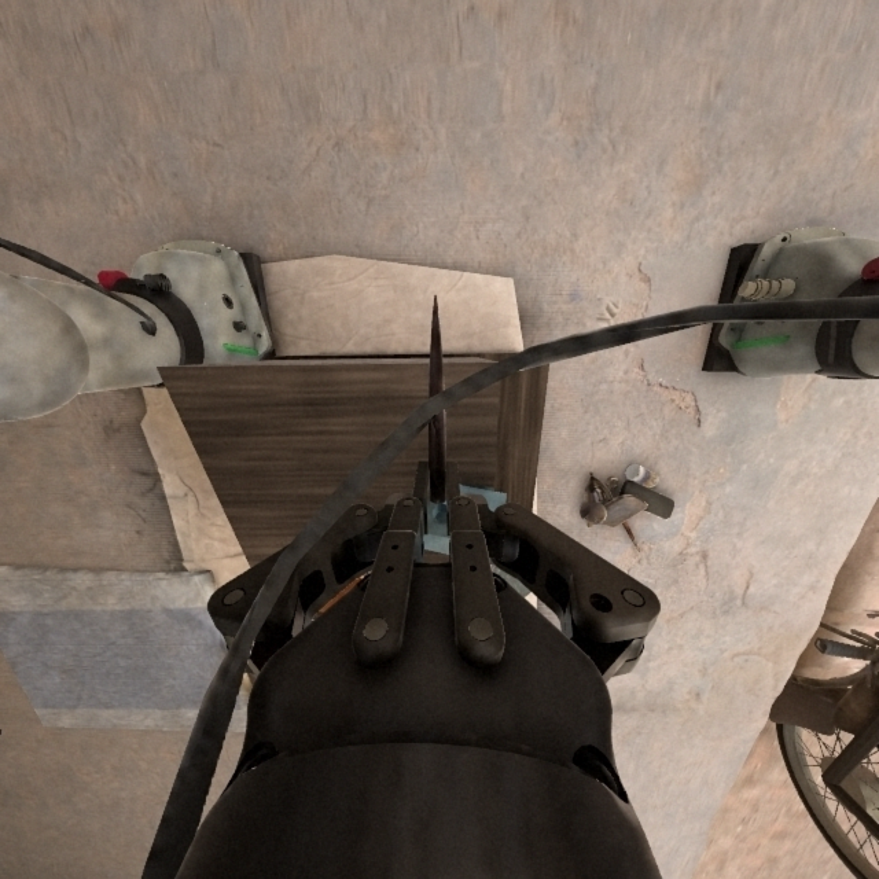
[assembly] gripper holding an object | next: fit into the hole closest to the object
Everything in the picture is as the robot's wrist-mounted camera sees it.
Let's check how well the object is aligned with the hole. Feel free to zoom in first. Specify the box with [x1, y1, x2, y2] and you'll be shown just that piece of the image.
[370, 400, 550, 580]
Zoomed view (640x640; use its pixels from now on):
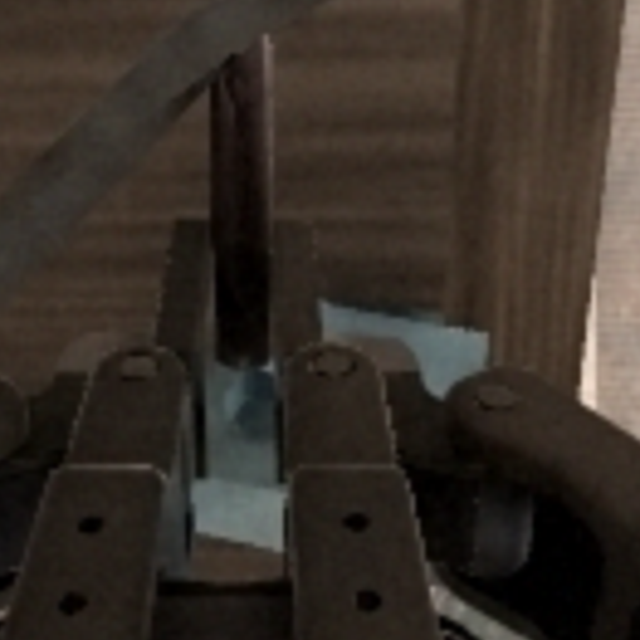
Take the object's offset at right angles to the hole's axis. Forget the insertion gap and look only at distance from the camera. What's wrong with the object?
Too close to the camera.
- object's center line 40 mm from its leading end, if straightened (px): (239, 192)
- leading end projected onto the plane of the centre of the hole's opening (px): (246, 428)
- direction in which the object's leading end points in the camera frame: [0.01, 0.88, 0.47]
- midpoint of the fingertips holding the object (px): (243, 273)
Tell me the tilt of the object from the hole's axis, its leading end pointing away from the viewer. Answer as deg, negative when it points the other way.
-18.8
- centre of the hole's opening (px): (265, 403)
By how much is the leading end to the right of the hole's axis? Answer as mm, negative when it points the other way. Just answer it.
-3.6
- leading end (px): (243, 350)
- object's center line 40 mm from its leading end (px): (241, 134)
